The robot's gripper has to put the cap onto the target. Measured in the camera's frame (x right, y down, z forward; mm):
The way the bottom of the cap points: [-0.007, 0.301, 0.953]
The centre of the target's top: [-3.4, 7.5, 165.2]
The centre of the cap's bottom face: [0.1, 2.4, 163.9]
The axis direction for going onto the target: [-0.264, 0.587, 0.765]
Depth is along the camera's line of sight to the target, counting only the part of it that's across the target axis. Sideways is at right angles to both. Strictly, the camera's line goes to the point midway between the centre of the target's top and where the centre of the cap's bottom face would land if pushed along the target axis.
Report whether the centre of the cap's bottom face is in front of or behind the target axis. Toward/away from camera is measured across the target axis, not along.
behind
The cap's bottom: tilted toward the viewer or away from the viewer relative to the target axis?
away
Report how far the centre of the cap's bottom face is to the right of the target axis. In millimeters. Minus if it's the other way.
1.1
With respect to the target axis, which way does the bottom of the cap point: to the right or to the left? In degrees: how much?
7 degrees right
